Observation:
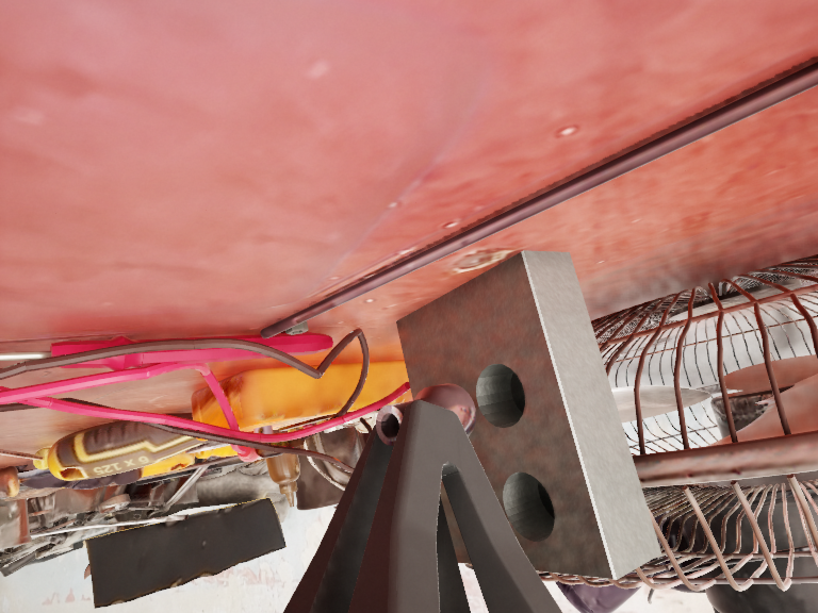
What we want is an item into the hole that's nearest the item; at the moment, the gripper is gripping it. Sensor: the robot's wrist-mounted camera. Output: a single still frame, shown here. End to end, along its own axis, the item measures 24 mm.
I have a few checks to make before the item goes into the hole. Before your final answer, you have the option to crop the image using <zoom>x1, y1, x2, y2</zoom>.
<zoom>330, 260, 570, 500</zoom>
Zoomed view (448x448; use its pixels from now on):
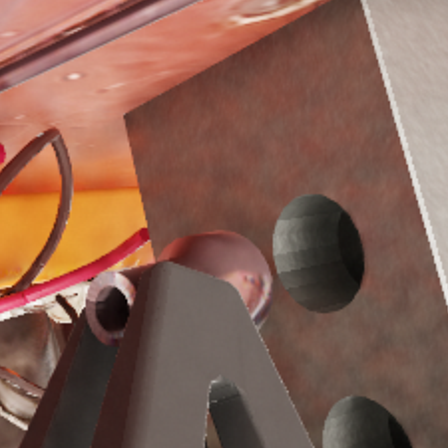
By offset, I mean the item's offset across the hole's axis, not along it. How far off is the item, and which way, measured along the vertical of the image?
1.9 mm toward the bottom
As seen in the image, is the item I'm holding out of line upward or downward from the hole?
downward
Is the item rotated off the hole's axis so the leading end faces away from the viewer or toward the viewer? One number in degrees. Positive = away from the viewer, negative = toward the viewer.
+11
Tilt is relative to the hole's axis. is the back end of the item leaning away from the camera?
no
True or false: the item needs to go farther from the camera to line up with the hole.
False
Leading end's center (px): (234, 283)
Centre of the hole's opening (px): (316, 253)
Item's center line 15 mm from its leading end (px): (164, 298)
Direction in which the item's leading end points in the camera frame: [0.69, 0.01, 0.72]
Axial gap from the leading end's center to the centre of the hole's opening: 13.5 mm
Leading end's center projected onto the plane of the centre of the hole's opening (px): (301, 270)
